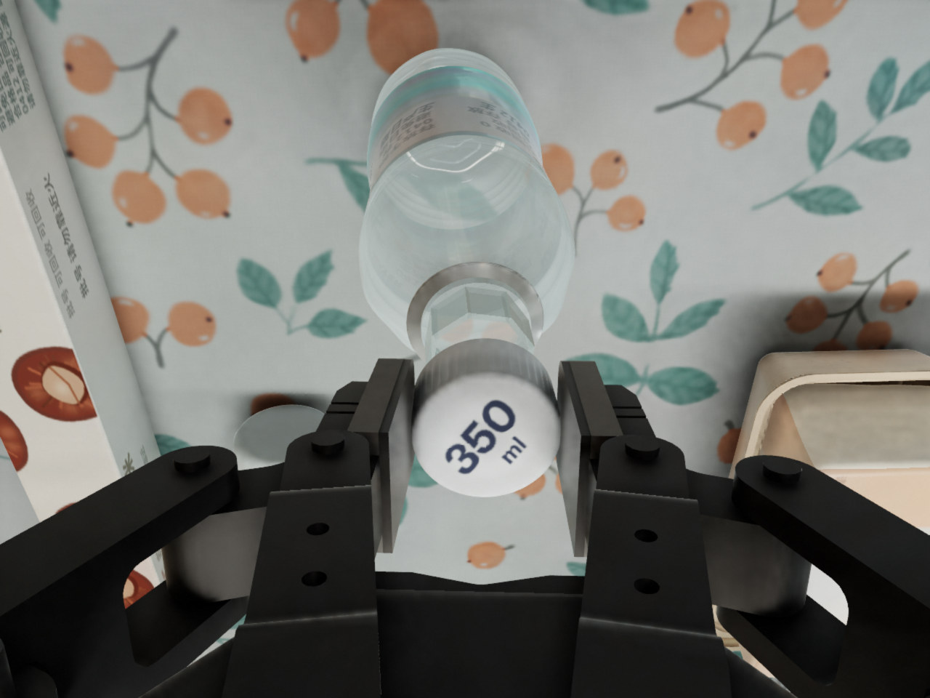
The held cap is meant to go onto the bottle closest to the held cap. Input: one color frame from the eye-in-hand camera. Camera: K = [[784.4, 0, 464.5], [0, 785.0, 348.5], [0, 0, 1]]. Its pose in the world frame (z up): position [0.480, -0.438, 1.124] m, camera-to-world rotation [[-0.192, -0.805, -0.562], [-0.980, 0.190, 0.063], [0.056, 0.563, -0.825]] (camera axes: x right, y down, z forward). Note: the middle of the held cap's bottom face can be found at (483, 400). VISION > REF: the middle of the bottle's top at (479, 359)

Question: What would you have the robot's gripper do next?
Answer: Swing the held cap's tail end 7° away from the camera, pivoting on its leading end. Shift the held cap 2.6 mm towards the camera. Then slide it straight on.
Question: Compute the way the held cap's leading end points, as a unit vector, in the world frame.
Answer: [-0.12, 0.00, -0.99]
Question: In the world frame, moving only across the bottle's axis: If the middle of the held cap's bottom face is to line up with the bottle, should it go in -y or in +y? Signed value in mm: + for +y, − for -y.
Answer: -0.6
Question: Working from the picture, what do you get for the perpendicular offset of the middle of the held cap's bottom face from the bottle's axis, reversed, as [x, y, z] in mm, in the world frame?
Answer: [2.6, -0.6, 0.0]
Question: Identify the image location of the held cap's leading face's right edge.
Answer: (553, 392)
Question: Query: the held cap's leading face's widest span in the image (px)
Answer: 141
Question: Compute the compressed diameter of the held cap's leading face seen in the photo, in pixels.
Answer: 120
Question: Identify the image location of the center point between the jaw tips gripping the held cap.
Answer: (485, 417)
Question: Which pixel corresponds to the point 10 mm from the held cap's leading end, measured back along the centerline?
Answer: (485, 426)
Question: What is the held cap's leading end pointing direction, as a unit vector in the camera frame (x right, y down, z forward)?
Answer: [-0.03, -0.46, 0.89]
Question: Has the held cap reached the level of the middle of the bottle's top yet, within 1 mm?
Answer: No
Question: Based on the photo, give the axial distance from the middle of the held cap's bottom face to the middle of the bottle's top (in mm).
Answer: 11.5
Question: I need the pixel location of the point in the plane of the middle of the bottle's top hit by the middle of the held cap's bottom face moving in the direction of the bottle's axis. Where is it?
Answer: (479, 368)
